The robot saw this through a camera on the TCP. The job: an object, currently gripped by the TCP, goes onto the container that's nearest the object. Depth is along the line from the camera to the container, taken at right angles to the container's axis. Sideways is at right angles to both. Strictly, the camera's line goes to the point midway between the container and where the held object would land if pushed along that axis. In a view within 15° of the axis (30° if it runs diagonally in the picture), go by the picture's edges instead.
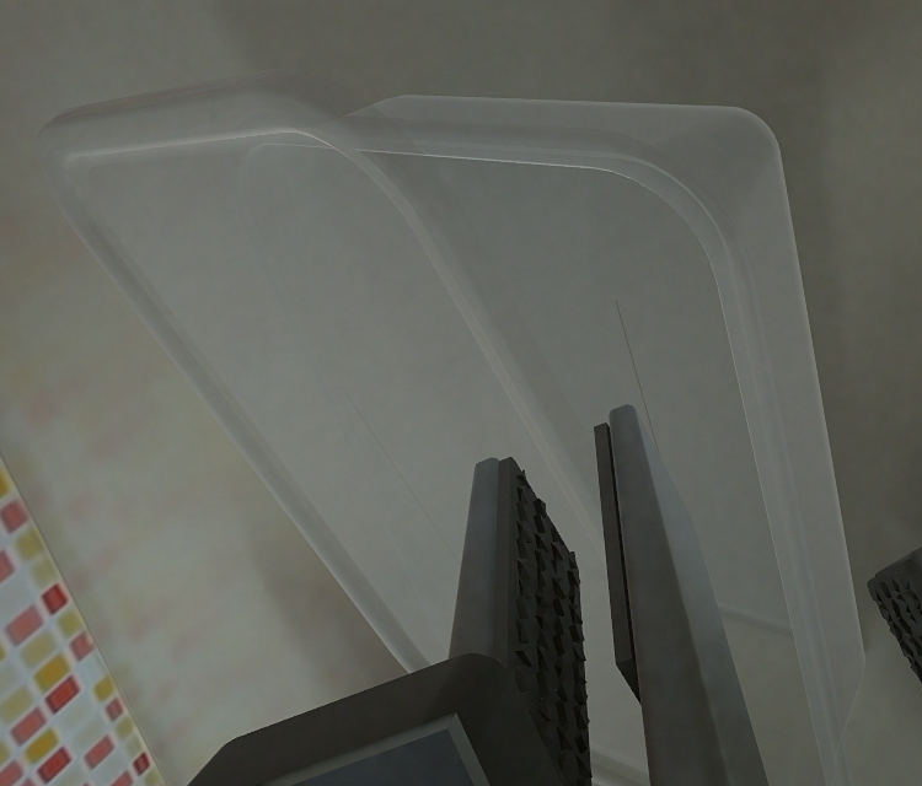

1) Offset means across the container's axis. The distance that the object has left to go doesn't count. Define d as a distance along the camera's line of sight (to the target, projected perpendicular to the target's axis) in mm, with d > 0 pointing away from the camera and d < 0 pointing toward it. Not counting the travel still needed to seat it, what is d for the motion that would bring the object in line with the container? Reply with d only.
1.2
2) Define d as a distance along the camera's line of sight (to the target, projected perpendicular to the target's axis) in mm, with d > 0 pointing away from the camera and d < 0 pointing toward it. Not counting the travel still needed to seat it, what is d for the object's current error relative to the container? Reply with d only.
-1.2
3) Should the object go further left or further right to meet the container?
right
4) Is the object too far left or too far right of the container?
left
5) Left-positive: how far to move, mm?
-20.0 mm
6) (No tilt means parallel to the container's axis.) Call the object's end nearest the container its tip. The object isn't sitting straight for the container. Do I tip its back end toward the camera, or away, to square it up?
Toward
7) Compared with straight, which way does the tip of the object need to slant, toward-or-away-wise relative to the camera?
Away from the camera
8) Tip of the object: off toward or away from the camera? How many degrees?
Toward, 6°
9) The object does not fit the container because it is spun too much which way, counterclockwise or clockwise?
counterclockwise
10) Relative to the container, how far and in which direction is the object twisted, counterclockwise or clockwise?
It's twisted 9° counterclockwise.
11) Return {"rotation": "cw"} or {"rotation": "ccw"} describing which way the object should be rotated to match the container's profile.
{"rotation": "cw"}
